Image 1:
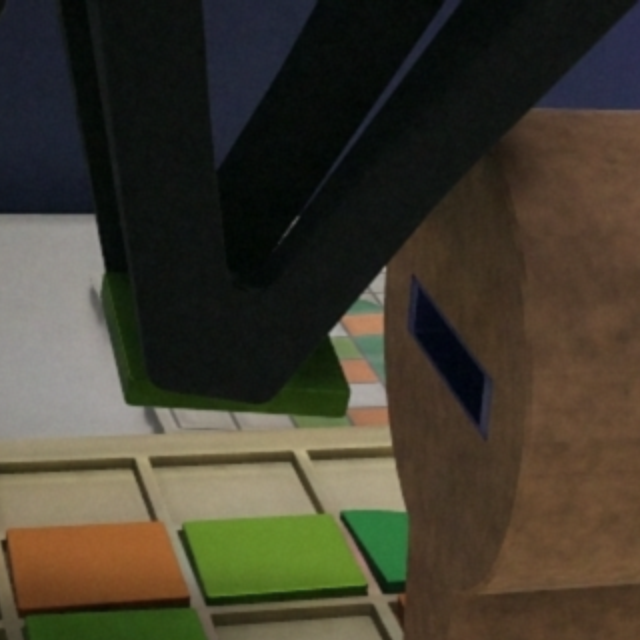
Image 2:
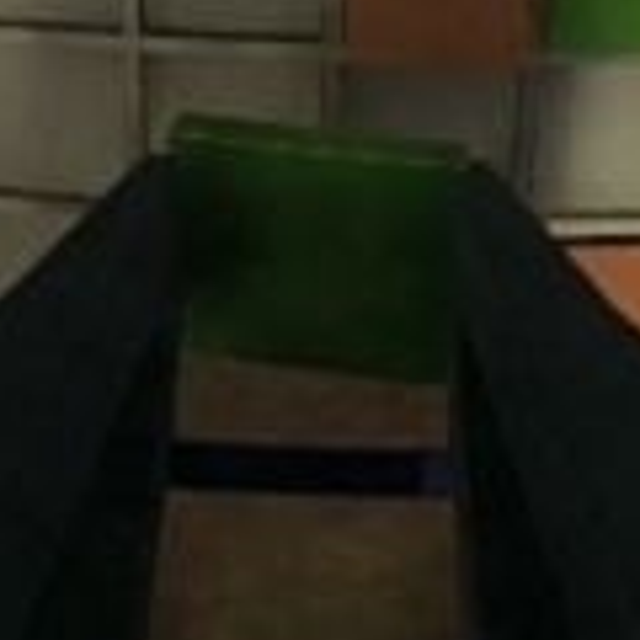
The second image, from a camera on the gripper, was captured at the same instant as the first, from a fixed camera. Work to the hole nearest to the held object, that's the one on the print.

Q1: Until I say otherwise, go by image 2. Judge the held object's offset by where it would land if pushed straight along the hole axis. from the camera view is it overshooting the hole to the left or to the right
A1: to the right
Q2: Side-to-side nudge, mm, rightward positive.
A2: -2.9 mm
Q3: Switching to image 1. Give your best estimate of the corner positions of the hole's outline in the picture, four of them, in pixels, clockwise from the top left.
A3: [418, 285], [484, 376], [479, 427], [413, 333]
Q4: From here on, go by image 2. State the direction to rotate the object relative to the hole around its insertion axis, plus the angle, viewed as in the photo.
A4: counterclockwise, 7.5°
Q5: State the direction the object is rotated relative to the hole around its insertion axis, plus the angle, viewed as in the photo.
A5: clockwise, 7.5°
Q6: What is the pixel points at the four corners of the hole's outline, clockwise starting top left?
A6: [145, 440], [425, 452], [428, 494], [136, 482]
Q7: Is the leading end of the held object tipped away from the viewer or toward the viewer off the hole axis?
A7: away
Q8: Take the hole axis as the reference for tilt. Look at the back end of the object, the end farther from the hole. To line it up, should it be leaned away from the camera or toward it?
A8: Away
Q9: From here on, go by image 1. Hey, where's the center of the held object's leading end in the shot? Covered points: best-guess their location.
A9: [328, 350]
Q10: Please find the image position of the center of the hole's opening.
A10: [447, 353]
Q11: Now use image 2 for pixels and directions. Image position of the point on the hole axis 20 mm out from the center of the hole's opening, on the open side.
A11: [285, 315]
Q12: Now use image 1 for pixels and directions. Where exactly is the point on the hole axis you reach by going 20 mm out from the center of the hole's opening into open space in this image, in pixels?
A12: [289, 357]
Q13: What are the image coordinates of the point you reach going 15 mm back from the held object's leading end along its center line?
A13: [207, 340]
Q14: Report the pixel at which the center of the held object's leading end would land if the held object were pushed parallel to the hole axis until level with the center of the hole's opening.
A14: [440, 347]
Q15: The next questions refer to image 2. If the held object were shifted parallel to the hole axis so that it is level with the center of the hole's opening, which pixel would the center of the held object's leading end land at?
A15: [311, 468]
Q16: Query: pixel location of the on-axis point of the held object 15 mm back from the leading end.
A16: [319, 241]
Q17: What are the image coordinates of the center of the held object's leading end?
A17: [314, 359]
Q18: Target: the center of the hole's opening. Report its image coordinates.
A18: [283, 469]
